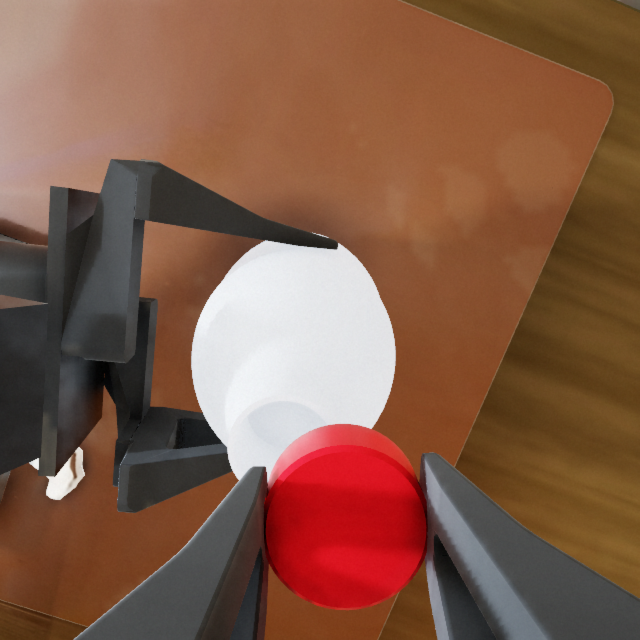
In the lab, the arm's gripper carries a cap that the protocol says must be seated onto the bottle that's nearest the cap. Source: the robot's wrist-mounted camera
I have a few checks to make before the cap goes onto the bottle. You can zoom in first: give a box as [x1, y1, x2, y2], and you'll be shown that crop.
[170, 260, 550, 640]
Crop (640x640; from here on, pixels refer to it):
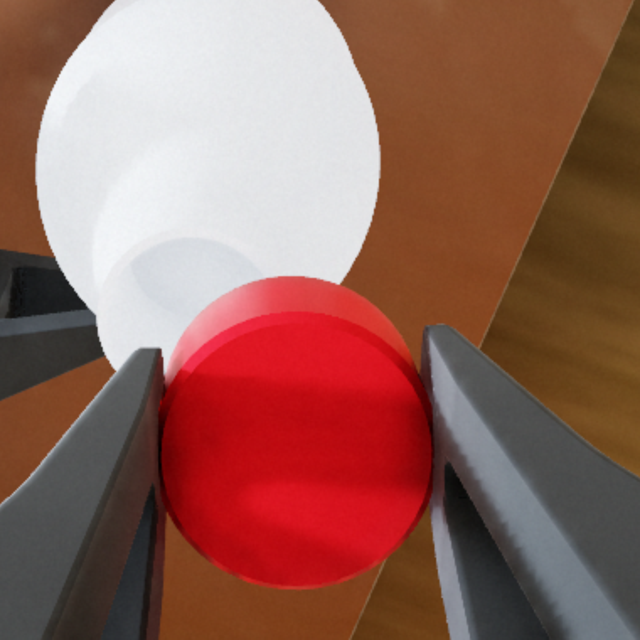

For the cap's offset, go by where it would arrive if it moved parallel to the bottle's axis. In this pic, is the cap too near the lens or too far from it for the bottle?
Too far

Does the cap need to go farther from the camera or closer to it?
Closer to the camera, by 6.6 mm.

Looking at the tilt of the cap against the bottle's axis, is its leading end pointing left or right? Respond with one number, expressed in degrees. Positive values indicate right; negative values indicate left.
1

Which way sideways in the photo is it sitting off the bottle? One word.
right

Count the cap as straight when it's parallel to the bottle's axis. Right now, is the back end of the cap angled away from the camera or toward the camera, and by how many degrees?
Toward the camera, 5 degrees

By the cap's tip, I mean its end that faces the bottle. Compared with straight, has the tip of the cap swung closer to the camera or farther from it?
farther
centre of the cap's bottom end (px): (290, 401)
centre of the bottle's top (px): (191, 318)
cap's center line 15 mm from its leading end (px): (296, 454)
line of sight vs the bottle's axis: 22 degrees
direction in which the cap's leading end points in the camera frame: [0.00, -0.07, 1.00]

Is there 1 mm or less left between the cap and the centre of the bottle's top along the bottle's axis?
no
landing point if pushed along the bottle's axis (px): (286, 365)
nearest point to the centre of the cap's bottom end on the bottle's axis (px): (187, 350)
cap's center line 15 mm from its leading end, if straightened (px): (298, 466)
